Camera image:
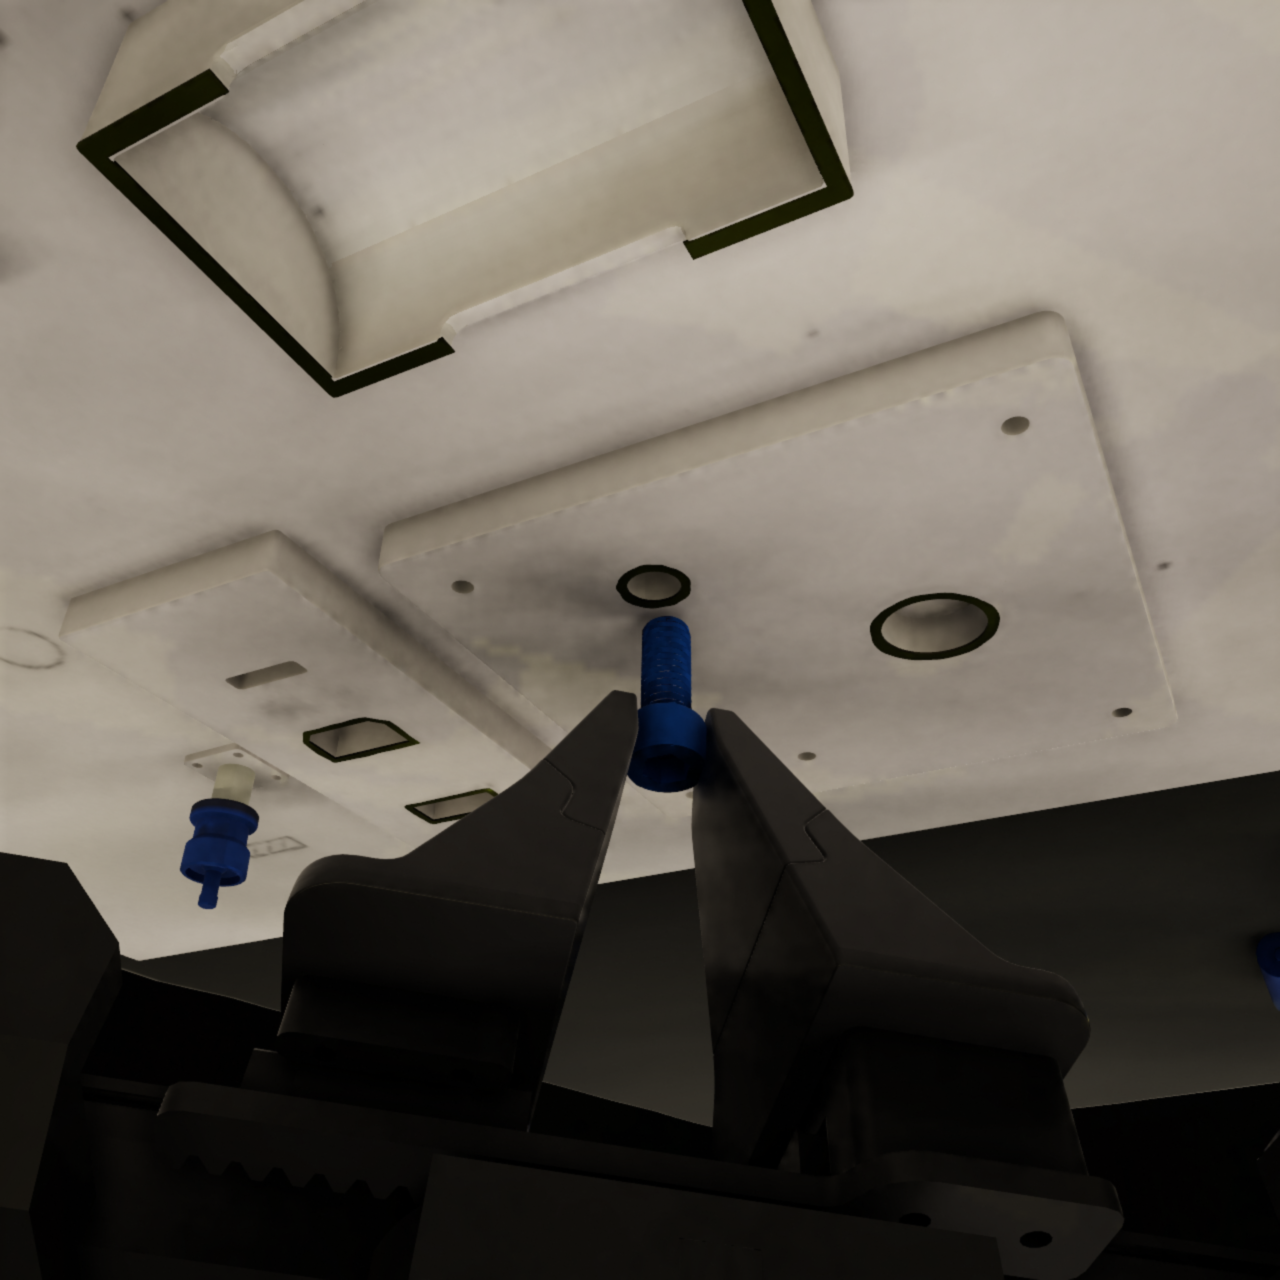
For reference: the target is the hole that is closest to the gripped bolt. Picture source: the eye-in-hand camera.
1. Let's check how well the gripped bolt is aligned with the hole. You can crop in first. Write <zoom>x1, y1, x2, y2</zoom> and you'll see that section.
<zoom>480, 500, 810, 830</zoom>
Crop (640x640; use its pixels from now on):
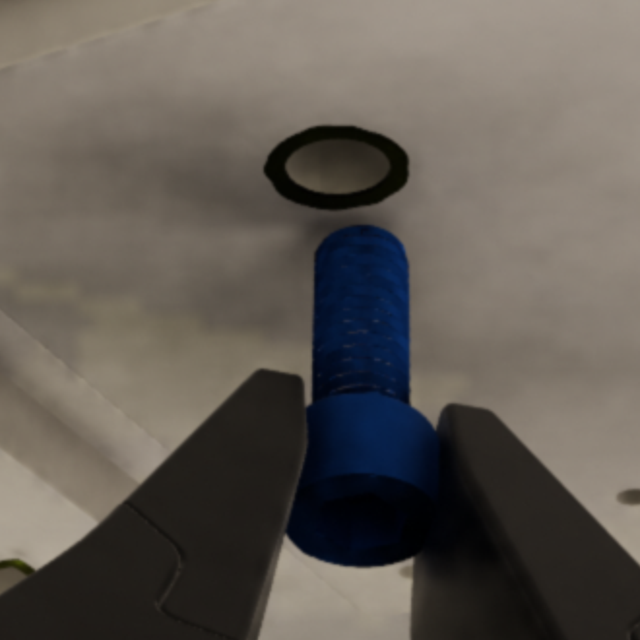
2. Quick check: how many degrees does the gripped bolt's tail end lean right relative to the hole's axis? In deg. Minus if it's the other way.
0
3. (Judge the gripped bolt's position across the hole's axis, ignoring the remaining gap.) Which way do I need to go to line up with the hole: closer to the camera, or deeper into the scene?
Closer to the camera.
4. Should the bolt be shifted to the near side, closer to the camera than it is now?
Yes
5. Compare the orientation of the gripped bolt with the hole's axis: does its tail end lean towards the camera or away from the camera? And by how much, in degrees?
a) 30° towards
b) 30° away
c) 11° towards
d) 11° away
c
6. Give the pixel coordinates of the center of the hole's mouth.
(337, 168)
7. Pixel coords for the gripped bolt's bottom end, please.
(361, 257)
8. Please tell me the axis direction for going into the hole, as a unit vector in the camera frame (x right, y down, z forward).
[0.02, -0.85, 0.53]
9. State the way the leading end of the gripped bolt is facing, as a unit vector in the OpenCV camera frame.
[0.02, -0.73, 0.68]
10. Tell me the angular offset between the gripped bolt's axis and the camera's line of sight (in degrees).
47°
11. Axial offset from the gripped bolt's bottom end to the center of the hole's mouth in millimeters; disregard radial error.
4 mm
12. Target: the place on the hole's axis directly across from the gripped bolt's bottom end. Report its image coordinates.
(336, 203)
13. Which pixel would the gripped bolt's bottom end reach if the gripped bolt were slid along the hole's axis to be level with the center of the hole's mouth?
(361, 223)
